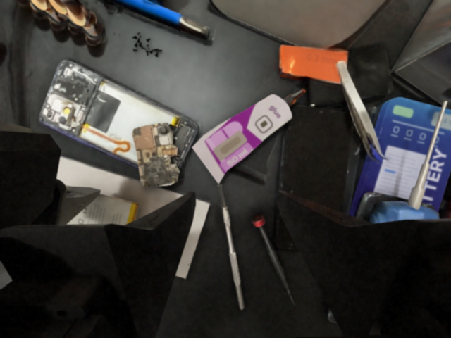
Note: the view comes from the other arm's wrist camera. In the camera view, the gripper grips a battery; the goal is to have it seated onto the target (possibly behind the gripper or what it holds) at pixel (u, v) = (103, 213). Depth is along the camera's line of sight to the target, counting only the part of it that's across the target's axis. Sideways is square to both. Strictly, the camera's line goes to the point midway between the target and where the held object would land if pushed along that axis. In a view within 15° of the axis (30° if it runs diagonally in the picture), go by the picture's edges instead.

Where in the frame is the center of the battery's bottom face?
[86, 221]

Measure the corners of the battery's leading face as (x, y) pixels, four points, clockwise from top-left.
[42, 178], [139, 203], [125, 258], [33, 239]

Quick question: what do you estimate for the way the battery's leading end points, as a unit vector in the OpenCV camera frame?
[-0.07, -0.15, 0.99]

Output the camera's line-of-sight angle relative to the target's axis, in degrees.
42 deg

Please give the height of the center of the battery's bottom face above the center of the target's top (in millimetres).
20.2 mm

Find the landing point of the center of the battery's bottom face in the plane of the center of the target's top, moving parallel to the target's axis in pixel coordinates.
[103, 214]

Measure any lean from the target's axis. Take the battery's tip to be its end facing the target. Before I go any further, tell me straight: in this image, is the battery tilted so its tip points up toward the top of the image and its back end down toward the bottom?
Yes

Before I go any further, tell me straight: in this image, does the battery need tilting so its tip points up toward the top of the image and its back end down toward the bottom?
No

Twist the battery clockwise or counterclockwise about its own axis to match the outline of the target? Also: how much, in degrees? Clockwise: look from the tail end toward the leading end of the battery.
0 deg
